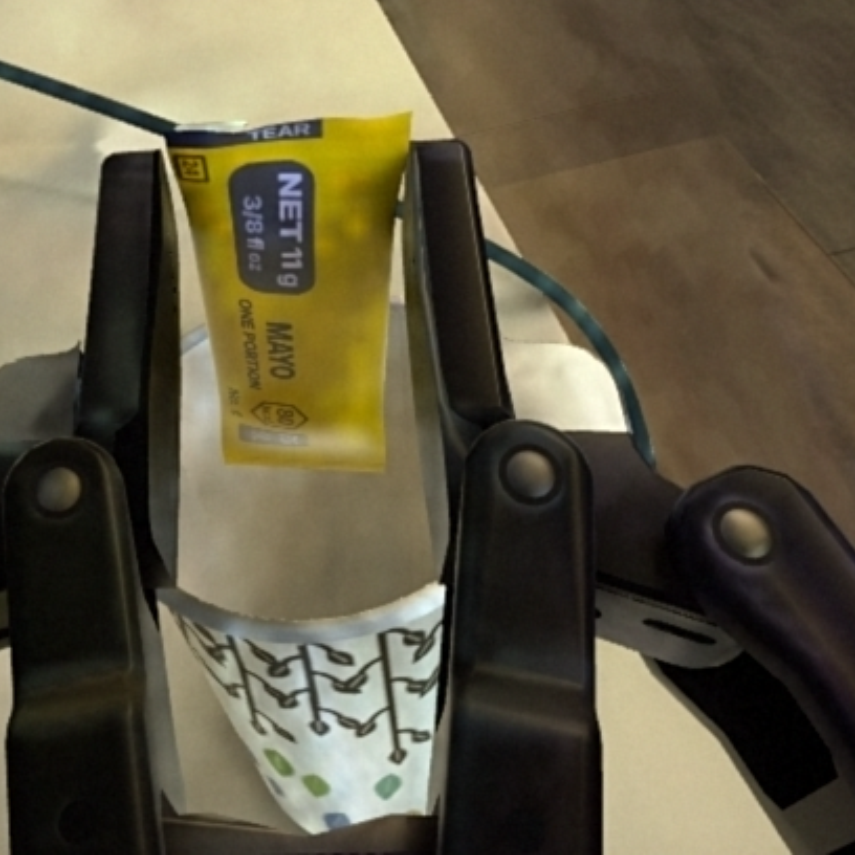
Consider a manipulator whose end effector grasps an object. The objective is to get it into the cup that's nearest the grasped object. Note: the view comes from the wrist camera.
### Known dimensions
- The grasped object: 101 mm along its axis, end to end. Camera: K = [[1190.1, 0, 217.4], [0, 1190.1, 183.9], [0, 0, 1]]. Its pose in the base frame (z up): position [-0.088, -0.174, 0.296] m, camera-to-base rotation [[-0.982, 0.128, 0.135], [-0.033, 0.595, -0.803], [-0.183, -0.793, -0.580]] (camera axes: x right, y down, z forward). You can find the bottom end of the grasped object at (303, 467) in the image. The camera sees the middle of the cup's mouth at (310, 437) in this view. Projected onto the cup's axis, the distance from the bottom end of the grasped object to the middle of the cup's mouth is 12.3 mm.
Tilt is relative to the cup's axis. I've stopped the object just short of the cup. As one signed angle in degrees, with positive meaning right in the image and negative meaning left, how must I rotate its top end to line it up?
-4.0°

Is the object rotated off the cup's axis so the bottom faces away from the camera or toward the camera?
Away

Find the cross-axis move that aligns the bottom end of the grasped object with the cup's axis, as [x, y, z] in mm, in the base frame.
[-0.1, -17.8, 0.0]

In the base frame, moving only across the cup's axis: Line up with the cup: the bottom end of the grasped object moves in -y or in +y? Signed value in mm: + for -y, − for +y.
17.8

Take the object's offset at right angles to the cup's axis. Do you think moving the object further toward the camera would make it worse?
Yes

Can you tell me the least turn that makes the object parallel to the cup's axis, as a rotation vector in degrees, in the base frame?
[17, 6, 0]

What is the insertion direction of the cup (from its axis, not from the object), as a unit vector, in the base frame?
[0.00, 0.00, -1.00]
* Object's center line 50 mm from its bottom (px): (297, 330)
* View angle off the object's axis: 23.5°
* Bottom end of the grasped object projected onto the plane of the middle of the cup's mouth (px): (313, 509)
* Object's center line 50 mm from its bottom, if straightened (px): (259, 260)
